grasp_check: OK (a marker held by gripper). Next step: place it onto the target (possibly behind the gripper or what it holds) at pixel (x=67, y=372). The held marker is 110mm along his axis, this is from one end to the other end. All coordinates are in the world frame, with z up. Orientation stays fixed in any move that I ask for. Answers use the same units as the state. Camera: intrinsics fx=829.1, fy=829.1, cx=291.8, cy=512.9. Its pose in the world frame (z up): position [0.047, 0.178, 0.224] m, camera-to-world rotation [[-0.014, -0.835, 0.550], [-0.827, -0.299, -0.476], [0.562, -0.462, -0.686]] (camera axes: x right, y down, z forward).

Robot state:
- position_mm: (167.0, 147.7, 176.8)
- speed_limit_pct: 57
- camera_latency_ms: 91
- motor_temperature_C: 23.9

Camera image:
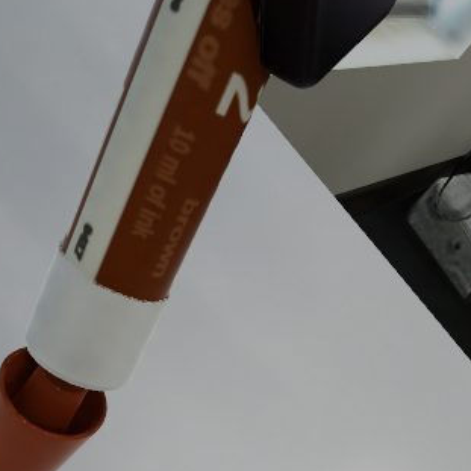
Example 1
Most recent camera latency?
91 ms
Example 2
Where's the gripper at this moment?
(167.0, 147.7, 176.8)
